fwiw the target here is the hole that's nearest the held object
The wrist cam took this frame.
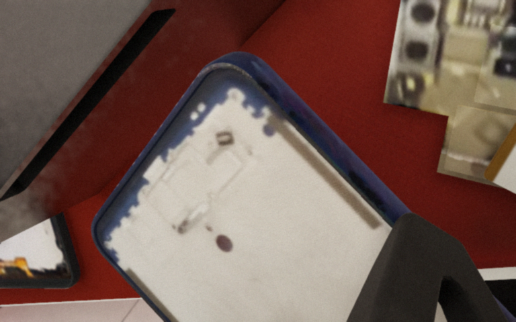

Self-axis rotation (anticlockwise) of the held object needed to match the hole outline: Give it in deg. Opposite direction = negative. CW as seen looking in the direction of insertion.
-7.5
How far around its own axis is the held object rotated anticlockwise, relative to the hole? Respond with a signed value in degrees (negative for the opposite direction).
+7.5
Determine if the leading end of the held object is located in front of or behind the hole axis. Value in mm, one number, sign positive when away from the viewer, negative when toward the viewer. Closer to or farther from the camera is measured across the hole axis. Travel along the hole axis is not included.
-8
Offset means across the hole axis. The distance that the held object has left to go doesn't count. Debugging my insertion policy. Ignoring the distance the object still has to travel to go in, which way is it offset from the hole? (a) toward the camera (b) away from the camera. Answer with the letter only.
a
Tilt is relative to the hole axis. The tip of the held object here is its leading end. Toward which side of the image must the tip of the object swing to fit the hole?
Right
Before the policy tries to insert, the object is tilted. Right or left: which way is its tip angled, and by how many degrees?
Left, 5.4 degrees
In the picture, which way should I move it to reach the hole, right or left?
left
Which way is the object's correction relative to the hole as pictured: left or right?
Left
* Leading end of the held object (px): [149, 147]
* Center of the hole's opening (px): [78, 115]
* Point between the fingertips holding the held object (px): [309, 310]
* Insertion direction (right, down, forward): [-0.62, -0.78, 0.06]
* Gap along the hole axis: 19 mm
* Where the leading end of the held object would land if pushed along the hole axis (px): [102, 87]
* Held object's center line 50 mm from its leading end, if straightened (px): [278, 312]
